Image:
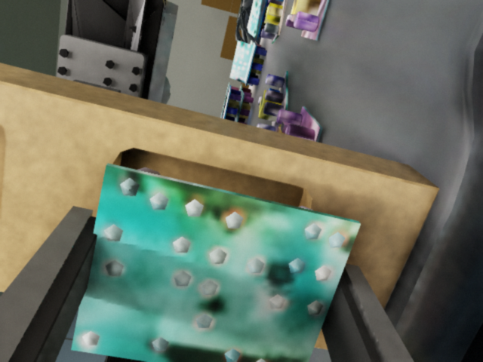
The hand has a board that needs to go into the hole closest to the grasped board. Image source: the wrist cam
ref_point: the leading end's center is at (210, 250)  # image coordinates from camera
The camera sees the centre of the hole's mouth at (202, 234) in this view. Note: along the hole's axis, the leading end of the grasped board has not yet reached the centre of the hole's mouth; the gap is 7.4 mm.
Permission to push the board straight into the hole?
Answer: No. Swing the board's tail end 2.3° to the left and 4.0° away from the viewer, pivoting on its leading end. Shift the board 2.2 mm to the left. Then push it straight in.

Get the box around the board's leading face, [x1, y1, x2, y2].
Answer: [100, 161, 321, 325]

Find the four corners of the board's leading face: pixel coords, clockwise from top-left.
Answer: (128, 161), (321, 209), (279, 325), (100, 291)

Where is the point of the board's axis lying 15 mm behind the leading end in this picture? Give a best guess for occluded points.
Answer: (212, 282)

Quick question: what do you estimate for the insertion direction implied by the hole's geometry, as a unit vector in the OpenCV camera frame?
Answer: [-0.05, -0.36, 0.93]

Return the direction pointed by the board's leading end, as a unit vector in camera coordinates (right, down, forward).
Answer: [-0.09, -0.30, 0.95]

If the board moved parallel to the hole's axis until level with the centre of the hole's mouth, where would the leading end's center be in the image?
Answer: (211, 236)

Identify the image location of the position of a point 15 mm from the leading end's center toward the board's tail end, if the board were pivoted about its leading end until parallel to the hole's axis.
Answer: (209, 286)

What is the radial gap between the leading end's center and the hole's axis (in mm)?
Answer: 2.3 mm
